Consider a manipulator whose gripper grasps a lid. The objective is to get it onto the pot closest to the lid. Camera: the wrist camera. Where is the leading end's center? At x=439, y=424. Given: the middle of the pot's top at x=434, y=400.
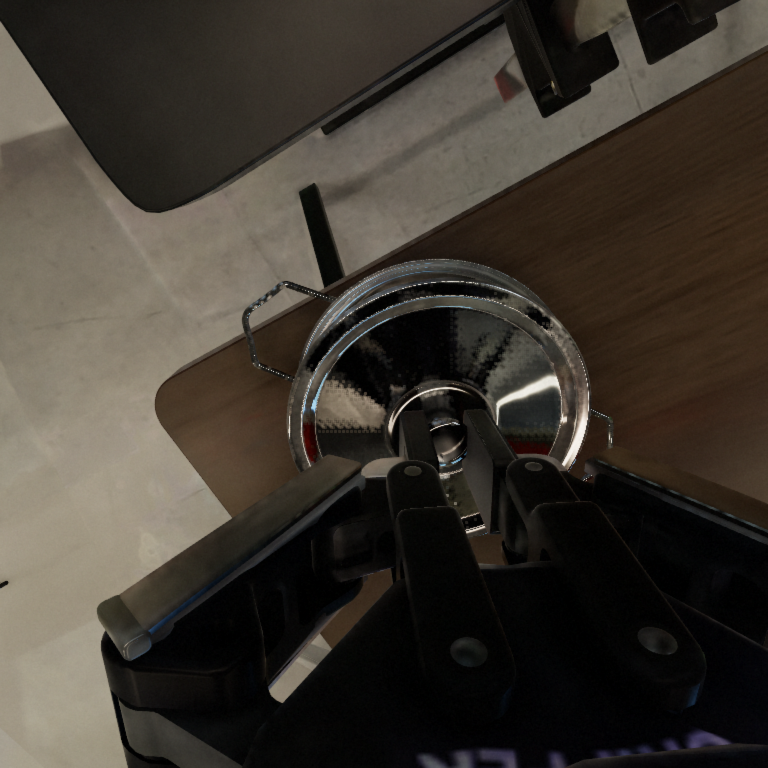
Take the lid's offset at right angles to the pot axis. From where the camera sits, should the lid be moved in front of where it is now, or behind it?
in front
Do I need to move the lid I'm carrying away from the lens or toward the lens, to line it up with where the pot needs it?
I need to move it toward the lens.
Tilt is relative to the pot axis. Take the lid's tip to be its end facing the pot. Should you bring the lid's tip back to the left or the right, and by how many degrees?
The right, 5°
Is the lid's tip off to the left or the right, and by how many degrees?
The left, 5°
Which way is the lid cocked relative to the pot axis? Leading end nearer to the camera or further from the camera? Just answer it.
nearer
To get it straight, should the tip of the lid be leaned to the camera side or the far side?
Lean it 5° to the far side.
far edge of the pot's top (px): x=447, y=516
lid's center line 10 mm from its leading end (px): x=443, y=440
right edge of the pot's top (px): x=578, y=384
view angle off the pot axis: 24°
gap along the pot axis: 17.2 mm
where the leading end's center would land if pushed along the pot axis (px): x=436, y=402
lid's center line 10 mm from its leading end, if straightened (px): x=440, y=438
